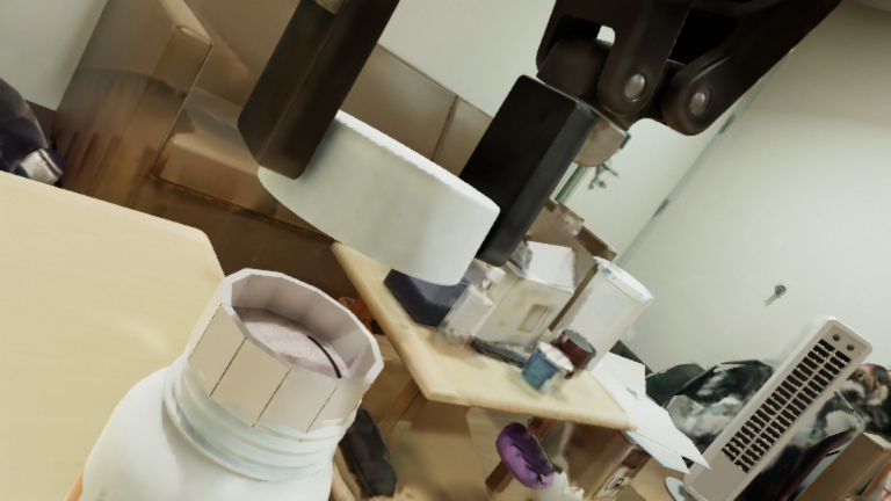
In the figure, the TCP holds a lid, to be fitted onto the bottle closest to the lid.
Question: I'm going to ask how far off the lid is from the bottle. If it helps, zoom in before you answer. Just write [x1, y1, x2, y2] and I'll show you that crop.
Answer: [130, 120, 500, 490]
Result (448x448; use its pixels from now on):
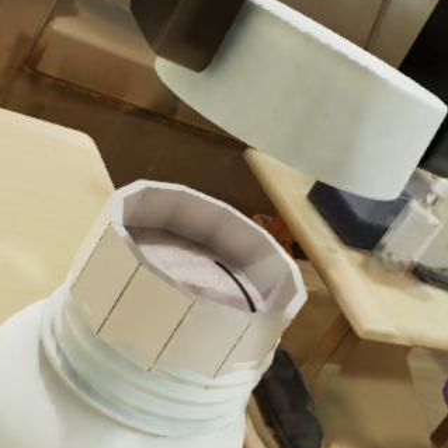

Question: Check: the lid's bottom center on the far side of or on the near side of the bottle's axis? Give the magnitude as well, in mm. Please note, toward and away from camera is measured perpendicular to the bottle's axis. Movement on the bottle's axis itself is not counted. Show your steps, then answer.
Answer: Bottom at (280, 128), bottle at (213, 246)
Gap along the axis ≈ 25.4 mm
Pushed straight on, it lands at (204, 248)
Its miss has a component of 6.0 px to the near side
Scale that way ≈ 2.64 px/mm
Offset = 6.0 / 2.64 = 2.3 mm
Final answer: near side, 2.3 mm

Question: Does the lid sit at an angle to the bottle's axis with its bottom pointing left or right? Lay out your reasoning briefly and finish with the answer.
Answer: Bottom at (280, 128)
10 mm back along its center line: (310, 75)
If it were straight, that would be at (313, 78)
The difference has a component of 3.4 px left
At about 6.29 px/mm, that's 3.4 / 6.29 = 0.5 mm
Its top leans asin(0.5 / 10) = 3° that way, so its bottom points right
Final answer: right

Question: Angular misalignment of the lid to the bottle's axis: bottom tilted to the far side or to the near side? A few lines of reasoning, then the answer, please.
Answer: Bottom at (280, 128)
10 mm back along its center line: (310, 75)
If it were straight, that would be at (313, 78)
The difference has a component of 1.2 px to the far side
At about 1.29 px/mm, that's 1.2 / 1.29 = 0.9 mm
Its top leans asin(0.9 / 10) = 5° that way, so its bottom points to the near side
Final answer: near side

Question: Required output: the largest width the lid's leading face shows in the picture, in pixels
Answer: 277 px

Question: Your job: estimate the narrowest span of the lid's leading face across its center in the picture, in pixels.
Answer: 52 px

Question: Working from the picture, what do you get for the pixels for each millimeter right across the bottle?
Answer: 5.8

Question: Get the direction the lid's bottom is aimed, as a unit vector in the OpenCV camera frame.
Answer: [-0.50, 0.85, 0.16]
